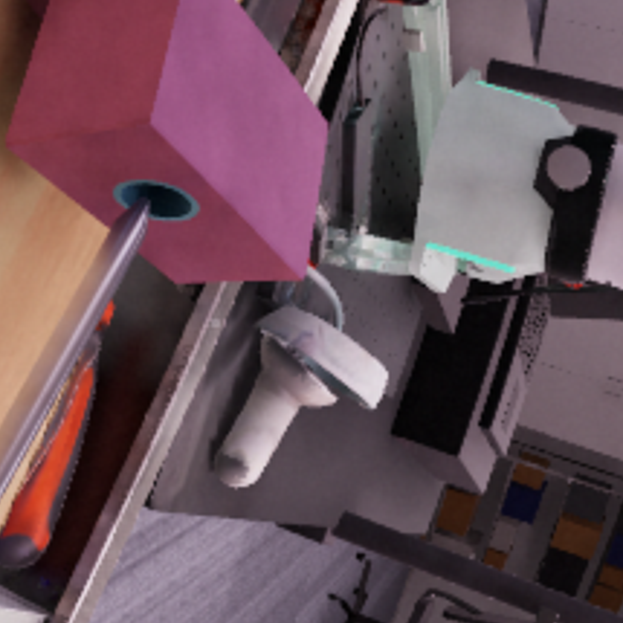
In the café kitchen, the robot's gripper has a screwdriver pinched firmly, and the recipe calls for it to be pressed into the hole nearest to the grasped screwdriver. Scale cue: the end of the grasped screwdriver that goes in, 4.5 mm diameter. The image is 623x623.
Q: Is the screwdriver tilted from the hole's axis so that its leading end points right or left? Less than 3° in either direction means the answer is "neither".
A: right
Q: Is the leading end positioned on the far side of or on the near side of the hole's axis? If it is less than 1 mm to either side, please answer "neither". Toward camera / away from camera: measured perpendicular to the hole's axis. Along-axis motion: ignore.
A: near side
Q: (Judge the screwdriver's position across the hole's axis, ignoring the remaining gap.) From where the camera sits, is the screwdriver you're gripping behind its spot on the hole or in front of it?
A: In front
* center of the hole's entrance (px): [155, 201]
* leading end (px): [145, 200]
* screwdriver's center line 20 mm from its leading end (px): [72, 329]
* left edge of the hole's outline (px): [120, 192]
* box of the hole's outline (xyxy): [120, 183, 191, 217]
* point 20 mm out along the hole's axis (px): [122, 342]
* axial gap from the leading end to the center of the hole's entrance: 1.6 mm
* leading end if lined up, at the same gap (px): [153, 211]
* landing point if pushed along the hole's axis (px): [148, 190]
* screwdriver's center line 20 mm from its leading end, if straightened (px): [110, 345]
